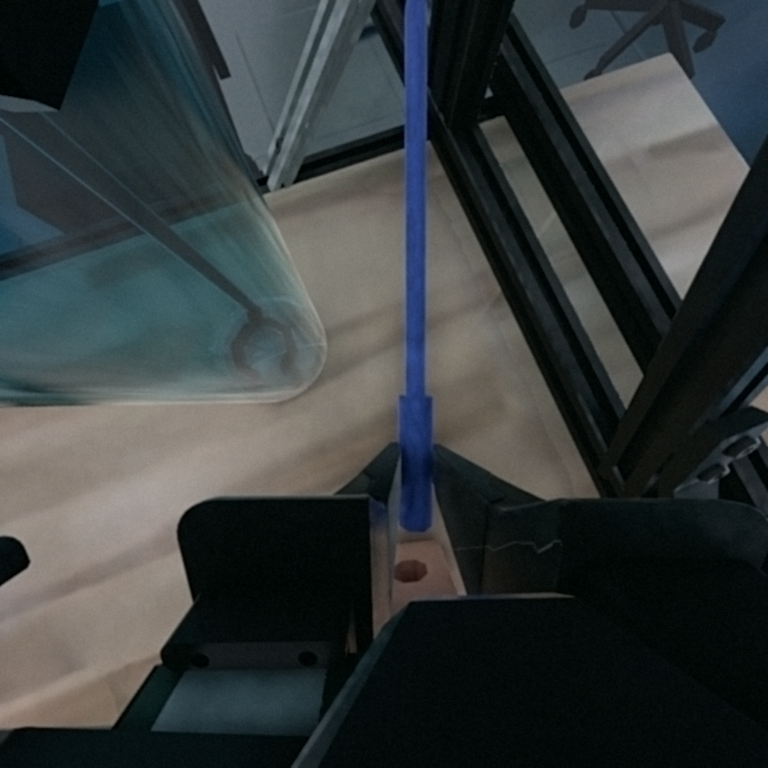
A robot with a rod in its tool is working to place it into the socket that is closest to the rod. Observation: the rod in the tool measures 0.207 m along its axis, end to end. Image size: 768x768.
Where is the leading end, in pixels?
(414, 522)
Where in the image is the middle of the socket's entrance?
(409, 570)
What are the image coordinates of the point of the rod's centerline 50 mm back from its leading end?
(415, 407)
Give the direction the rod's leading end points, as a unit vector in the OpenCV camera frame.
[0.01, 1.00, 0.06]
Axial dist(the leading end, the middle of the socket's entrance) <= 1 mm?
No
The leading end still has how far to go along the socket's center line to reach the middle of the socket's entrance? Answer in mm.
21.2 mm
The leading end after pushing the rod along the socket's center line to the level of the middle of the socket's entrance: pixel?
(421, 575)
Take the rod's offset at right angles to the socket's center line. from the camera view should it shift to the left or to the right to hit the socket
to the left
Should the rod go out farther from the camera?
Yes
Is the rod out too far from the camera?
No
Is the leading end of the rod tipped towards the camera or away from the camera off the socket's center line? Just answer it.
Away
